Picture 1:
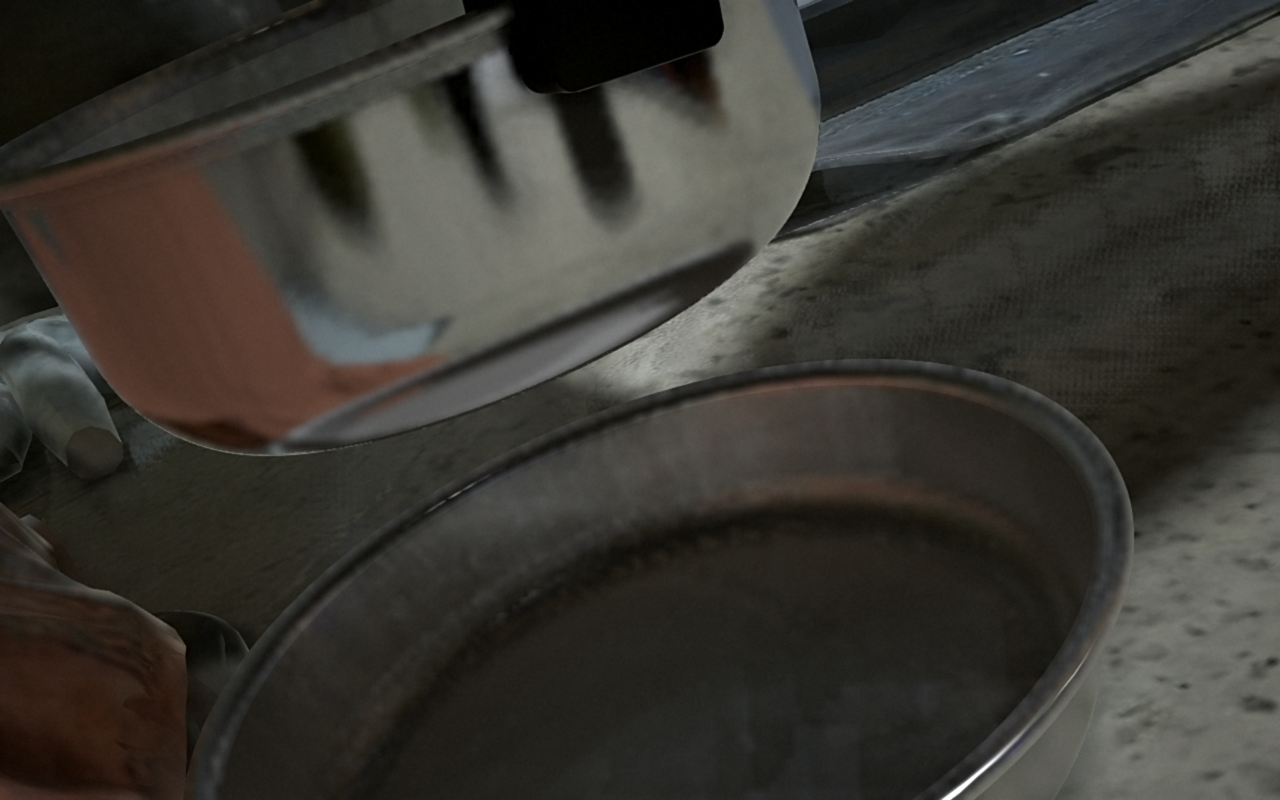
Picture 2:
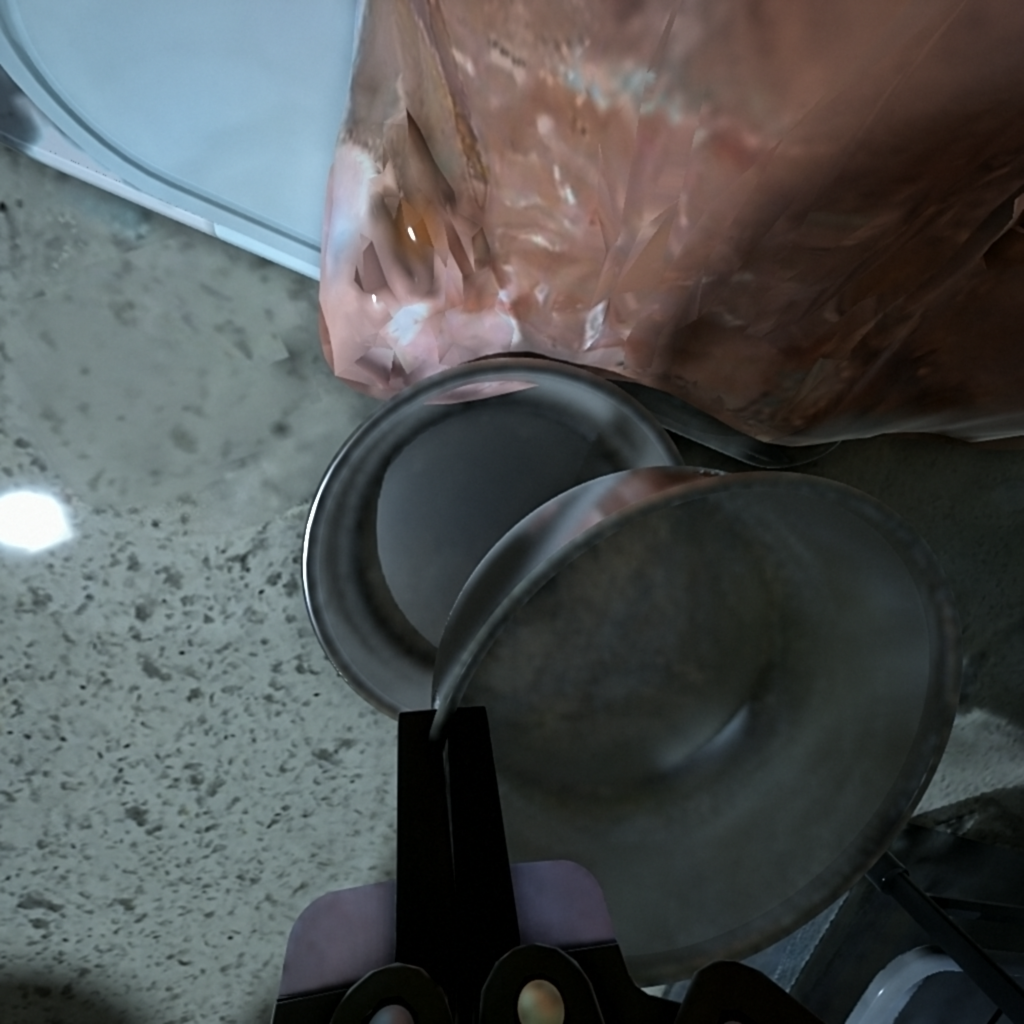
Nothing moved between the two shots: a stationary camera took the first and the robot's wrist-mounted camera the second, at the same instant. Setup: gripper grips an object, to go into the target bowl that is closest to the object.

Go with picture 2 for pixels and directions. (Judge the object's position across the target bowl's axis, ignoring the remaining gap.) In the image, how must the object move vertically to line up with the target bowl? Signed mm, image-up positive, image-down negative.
+8.6 mm
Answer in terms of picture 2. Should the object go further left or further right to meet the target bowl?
left
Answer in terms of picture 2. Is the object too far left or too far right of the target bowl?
right
